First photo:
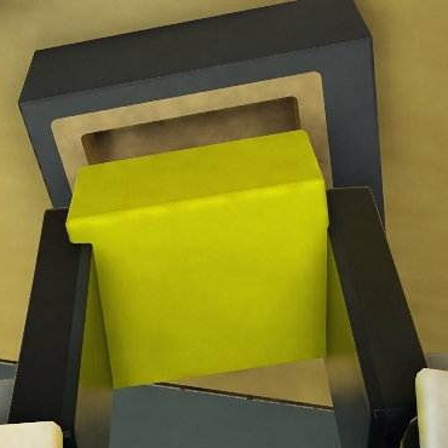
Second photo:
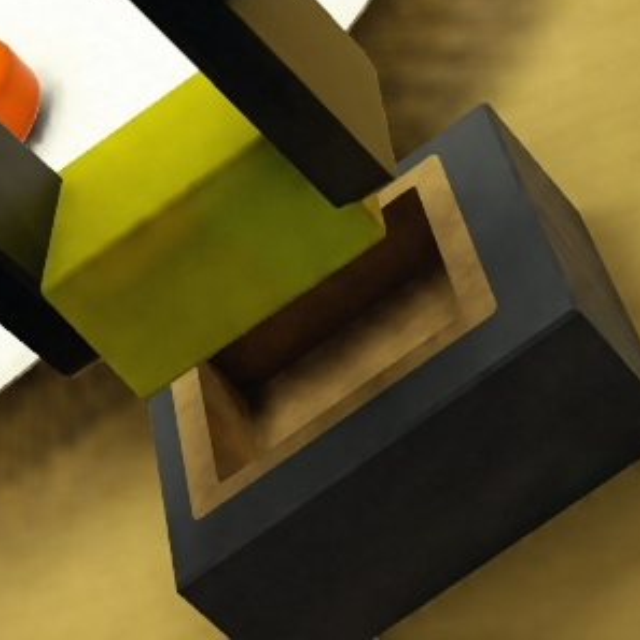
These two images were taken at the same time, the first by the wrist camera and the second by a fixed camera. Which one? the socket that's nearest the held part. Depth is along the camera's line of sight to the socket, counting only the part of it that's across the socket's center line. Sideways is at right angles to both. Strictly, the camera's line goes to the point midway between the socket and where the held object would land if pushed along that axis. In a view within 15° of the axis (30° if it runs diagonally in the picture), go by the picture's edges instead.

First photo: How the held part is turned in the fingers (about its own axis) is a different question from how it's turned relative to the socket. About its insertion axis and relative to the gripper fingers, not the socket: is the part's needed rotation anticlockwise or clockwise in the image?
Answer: clockwise

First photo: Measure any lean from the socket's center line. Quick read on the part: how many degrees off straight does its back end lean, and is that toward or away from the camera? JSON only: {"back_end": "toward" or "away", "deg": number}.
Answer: {"back_end": "toward", "deg": 6}
